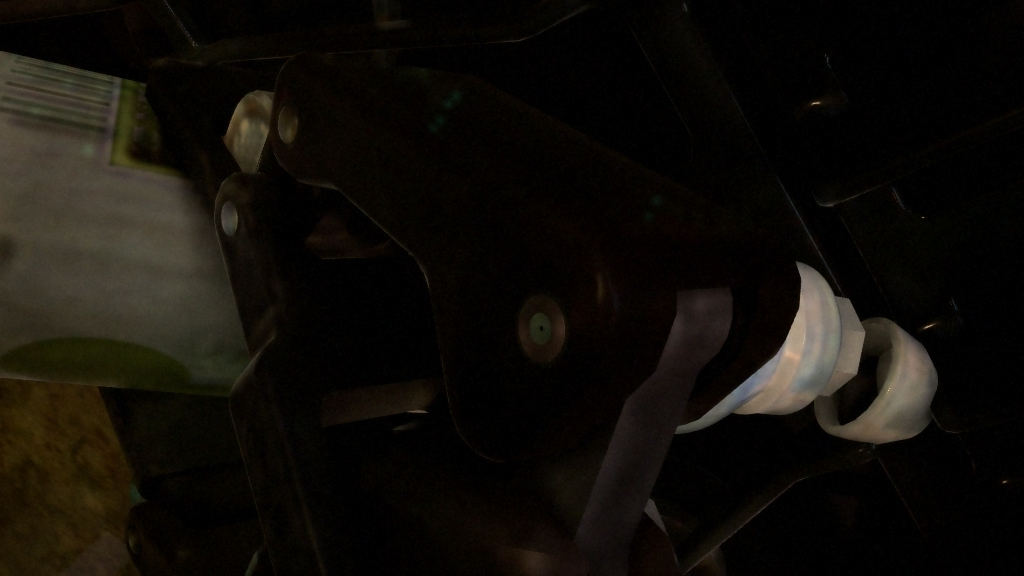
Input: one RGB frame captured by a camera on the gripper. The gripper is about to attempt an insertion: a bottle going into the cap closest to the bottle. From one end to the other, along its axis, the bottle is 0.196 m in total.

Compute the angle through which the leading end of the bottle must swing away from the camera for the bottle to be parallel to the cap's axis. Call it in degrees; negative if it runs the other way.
-18
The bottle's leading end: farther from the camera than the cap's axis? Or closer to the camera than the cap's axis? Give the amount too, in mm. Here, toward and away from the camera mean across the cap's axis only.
4 mm farther
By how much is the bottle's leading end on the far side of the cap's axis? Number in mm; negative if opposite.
4
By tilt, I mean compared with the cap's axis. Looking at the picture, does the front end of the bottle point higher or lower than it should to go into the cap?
higher
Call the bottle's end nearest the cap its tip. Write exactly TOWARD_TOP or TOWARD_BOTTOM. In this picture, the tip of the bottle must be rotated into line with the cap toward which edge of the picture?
TOWARD_BOTTOM
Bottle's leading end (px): (824, 343)
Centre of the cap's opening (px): (853, 373)
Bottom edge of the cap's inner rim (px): (827, 423)
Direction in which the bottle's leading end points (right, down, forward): [0.89, 0.14, 0.43]
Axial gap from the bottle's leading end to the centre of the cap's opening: 9 mm
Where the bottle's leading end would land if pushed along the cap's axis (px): (852, 357)
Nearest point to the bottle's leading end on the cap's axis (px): (824, 360)
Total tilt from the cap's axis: 22°
